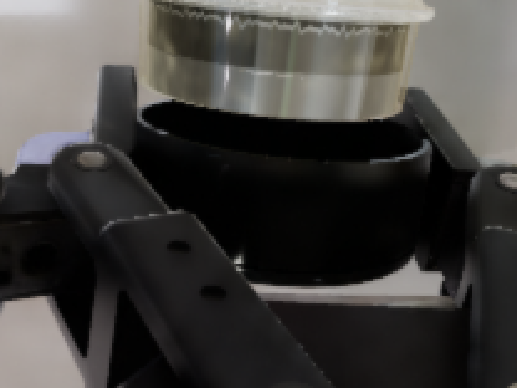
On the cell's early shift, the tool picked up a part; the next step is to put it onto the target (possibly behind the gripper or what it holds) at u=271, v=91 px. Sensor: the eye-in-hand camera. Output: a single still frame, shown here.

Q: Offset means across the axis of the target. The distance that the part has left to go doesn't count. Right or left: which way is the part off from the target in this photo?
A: It's off to the right.
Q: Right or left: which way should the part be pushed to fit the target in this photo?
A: It should be pushed to the left.
